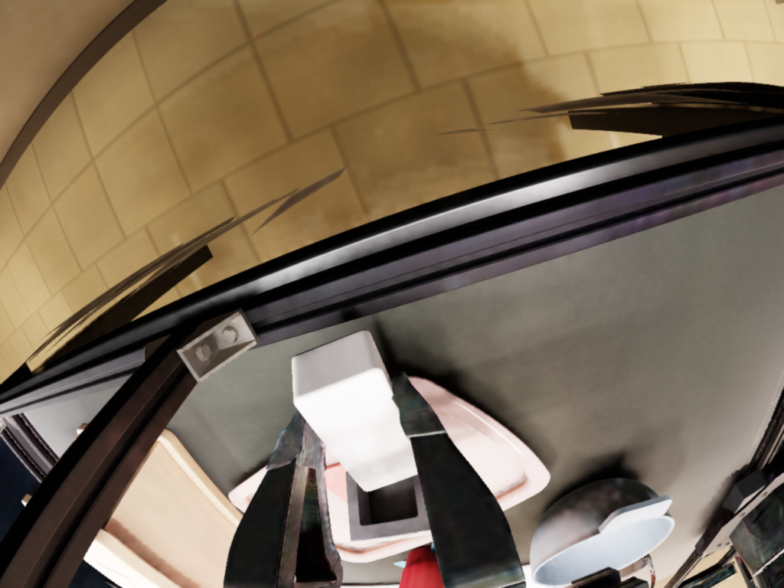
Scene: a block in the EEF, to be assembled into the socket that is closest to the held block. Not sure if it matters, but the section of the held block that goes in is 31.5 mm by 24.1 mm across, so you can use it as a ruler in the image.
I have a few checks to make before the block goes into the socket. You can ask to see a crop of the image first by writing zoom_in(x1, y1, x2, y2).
zoom_in(170, 250, 500, 580)
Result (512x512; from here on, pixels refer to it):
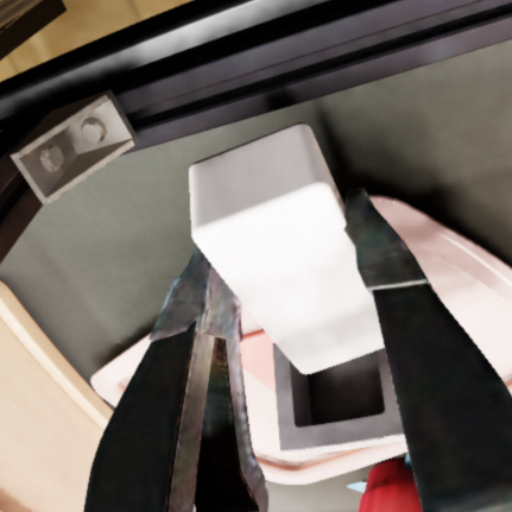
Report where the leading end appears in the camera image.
[342, 329]
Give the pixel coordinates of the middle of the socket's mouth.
[334, 384]
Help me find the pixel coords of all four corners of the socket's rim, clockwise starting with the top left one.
[289, 357], [374, 337], [385, 413], [295, 428]
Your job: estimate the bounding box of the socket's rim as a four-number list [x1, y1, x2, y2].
[289, 337, 385, 428]
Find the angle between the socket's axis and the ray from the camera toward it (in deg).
31
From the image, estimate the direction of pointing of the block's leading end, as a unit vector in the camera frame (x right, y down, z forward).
[0.28, 0.79, 0.54]
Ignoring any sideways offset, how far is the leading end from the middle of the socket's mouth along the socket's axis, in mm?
7 mm
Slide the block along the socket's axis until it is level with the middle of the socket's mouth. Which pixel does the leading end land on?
[353, 333]
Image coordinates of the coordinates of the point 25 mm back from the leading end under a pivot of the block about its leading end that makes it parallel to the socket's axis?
[298, 311]
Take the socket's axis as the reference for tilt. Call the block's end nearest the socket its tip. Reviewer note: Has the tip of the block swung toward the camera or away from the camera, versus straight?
The tip has swung 6° away from the camera.
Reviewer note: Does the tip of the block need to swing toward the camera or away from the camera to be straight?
The tip needs to swing 6° toward the camera.
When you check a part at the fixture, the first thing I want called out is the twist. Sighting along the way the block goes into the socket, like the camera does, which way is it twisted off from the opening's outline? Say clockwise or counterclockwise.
counterclockwise
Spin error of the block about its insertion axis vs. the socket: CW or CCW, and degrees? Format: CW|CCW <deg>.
CCW 14
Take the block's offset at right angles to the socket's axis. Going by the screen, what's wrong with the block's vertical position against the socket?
It's high
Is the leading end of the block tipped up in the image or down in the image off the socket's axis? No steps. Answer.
down
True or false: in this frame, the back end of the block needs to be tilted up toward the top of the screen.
False
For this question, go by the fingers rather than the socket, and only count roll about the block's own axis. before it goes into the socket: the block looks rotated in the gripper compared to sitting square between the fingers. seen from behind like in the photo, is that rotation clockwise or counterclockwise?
counterclockwise
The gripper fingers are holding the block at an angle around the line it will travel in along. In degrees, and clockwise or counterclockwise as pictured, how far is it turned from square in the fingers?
10 degrees, counterclockwise
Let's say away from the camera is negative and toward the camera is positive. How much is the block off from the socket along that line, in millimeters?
+1 mm
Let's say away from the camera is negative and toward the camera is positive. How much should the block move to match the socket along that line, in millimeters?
-1 mm
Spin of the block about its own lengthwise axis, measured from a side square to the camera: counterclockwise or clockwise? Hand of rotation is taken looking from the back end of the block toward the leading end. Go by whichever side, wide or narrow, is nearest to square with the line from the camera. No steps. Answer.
clockwise
